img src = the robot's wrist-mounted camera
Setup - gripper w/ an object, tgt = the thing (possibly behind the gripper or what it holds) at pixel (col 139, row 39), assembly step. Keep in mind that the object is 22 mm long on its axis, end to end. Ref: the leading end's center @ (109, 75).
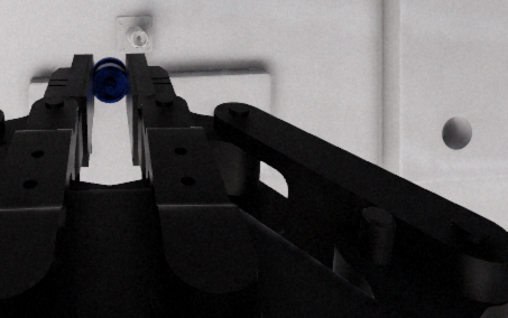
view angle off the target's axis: 13°
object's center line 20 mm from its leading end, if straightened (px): (115, 89)
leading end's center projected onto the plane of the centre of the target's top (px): (103, 60)
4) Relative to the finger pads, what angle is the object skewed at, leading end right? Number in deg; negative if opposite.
0
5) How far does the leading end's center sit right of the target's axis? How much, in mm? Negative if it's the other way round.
-16.5
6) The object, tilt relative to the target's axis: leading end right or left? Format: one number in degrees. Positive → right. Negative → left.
+6
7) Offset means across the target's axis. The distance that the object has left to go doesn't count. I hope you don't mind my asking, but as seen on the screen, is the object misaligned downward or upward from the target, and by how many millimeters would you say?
Downward, 9.2 mm
